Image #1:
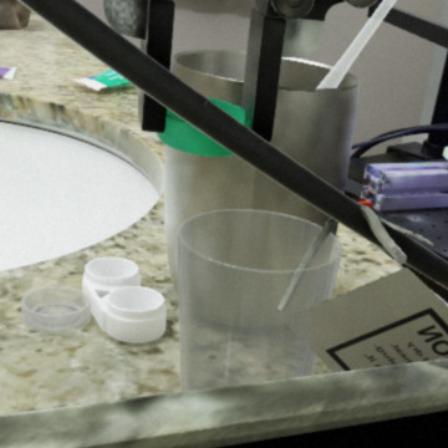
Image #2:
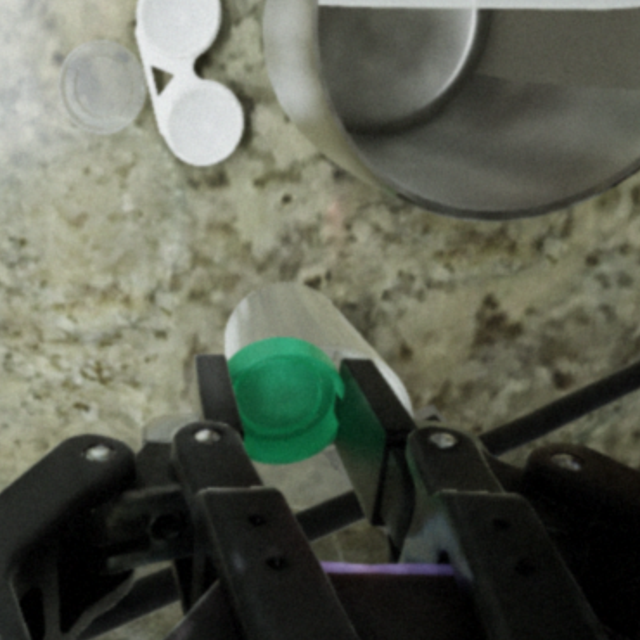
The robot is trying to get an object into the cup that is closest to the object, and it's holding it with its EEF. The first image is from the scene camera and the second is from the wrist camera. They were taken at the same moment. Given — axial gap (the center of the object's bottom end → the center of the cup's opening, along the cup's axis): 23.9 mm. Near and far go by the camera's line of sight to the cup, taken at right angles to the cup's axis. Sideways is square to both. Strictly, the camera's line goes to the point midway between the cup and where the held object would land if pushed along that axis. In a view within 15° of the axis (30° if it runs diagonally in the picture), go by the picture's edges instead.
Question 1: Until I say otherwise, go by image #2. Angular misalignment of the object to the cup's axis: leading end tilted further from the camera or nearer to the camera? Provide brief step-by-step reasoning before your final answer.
If it were straight, the object would be seen about 26° from end-on
It's seen about 32° from end-on
Its back end leans 32 - 26 = 6° further from the camera, so its leading end points nearer to the camera
=> nearer
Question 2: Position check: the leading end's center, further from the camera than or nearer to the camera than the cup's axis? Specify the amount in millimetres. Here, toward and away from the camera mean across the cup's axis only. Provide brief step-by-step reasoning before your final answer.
Image #2: leading end at (276, 391), cup at (318, 432)
Image #1: leading end at (203, 140), cup at (260, 237)
Let g be the gap along the axis, d the offset away from image #2's camera, and s the offset to the right in image #2
s ≈ -6.8 mm
In image #2 it looks -12.4 mm out along the axis: 0.5 g + 0.87 d + 0.03 s = -12.4
In image #1 it looks 29.1 mm out along the axis: 0.93 g - 0.29 d + 0.21 s = 29.1
Solving: g = 24.1 mm, d = -27.9 mm
=> 27.9 mm nearer
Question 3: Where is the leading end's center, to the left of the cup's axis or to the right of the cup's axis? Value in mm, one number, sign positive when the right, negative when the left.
-6.8
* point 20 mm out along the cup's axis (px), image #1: (267, 176)
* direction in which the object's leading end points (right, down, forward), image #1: [-0.17, 0.81, 0.56]
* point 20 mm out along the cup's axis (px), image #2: (332, 469)
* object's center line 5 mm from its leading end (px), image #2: (279, 402)
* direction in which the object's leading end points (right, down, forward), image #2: [0.02, -0.47, 0.88]
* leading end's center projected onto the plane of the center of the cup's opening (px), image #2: (265, 353)
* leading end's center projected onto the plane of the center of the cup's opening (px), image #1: (199, 210)
